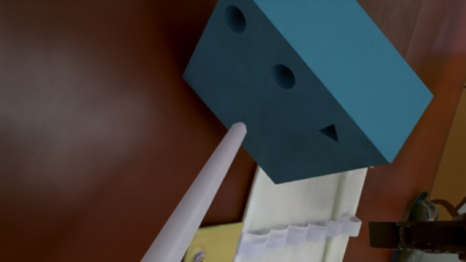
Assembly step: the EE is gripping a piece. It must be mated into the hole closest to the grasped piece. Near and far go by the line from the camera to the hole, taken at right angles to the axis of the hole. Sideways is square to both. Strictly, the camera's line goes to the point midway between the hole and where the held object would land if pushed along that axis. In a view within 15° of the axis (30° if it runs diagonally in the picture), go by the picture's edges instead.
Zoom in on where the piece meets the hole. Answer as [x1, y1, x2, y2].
[140, 40, 330, 230]
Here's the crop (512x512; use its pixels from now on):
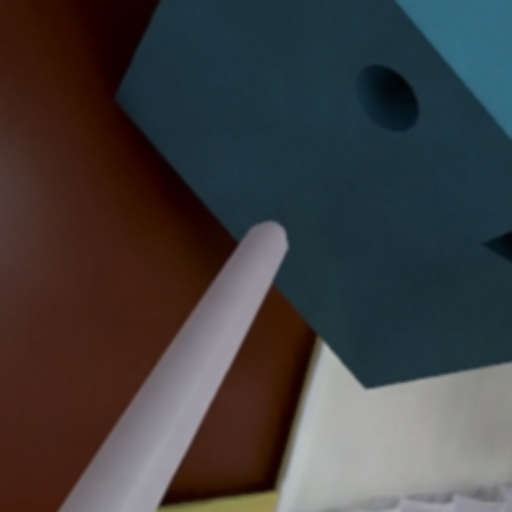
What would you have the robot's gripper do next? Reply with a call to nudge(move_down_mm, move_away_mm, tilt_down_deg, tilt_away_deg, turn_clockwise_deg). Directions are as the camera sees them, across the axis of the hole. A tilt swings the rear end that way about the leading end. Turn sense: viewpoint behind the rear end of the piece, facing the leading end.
nudge(-2.6, -1.9, -14, 9, 0)
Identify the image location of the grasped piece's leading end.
[274, 230]
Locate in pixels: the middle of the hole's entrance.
[386, 99]
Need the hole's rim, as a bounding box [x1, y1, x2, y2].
[355, 64, 418, 132]
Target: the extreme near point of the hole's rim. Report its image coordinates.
[406, 80]
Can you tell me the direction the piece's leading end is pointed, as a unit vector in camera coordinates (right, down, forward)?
[0.43, -0.71, 0.56]
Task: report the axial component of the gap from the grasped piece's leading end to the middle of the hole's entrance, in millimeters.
21.6
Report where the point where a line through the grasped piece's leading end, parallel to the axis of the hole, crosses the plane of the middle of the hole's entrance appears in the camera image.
[392, 122]
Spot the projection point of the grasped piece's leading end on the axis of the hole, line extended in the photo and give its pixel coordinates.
[264, 205]
